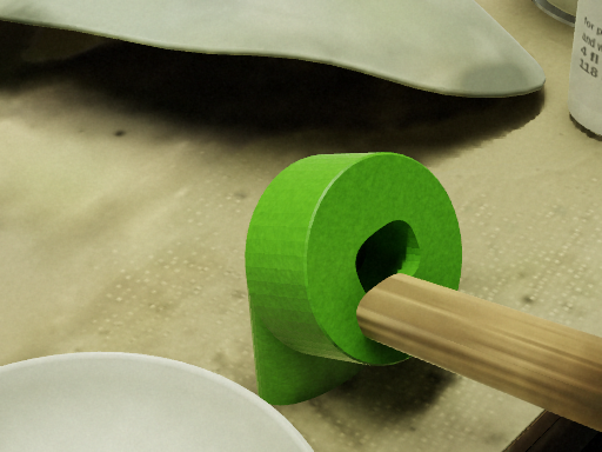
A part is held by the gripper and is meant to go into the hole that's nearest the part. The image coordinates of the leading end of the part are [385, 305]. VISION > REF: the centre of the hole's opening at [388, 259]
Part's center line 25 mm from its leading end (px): [443, 326]
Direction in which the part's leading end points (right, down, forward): [-0.58, -0.18, 0.79]
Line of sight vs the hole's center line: 42°
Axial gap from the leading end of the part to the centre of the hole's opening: 0.005 m
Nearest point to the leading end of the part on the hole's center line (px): [400, 260]
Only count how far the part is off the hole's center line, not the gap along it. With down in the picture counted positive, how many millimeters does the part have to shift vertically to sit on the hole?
-14 mm
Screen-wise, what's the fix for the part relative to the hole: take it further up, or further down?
Take it further up on the screen.
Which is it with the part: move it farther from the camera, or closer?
Move it farther from the camera, 4 mm.
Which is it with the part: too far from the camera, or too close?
Too close to the camera, 4 mm.
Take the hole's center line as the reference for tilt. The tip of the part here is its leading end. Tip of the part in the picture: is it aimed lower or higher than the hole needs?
higher
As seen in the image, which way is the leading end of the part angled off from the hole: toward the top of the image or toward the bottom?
top
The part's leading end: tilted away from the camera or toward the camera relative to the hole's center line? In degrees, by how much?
Away, 1°
